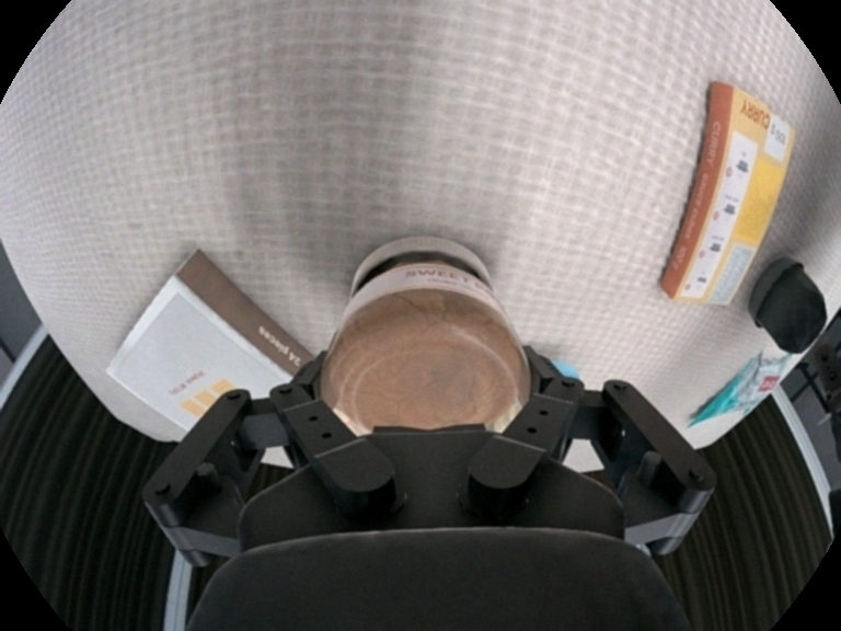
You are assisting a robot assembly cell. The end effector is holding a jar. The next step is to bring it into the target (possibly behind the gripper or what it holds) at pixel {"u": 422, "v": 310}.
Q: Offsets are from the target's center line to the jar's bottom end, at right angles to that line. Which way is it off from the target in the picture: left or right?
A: Right

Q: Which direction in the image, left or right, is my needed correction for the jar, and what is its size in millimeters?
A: Left, 1.1 mm

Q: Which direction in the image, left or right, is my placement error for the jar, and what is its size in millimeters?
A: Right, 1.1 mm

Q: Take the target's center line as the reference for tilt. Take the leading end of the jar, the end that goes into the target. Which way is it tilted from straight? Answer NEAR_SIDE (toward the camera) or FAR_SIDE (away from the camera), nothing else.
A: FAR_SIDE

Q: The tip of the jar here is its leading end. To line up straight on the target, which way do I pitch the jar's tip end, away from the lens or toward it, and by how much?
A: Toward the lens, 15°
